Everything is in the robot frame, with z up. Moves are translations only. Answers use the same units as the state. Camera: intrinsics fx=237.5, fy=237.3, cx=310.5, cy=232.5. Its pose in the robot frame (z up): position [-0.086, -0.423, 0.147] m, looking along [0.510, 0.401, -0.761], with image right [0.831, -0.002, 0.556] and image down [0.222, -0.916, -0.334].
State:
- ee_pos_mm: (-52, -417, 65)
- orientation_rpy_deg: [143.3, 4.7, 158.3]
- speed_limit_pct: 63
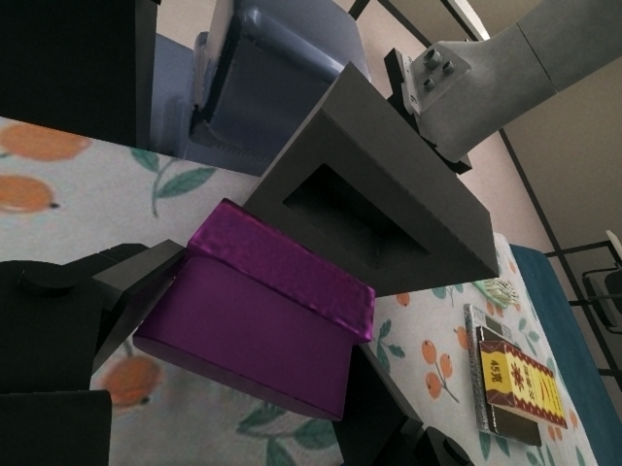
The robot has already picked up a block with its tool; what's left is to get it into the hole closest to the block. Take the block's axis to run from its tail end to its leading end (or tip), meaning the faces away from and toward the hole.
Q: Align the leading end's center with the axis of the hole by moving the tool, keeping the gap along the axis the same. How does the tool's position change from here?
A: (21, -8, 5)
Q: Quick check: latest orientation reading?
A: [143.3, 4.7, 158.3]
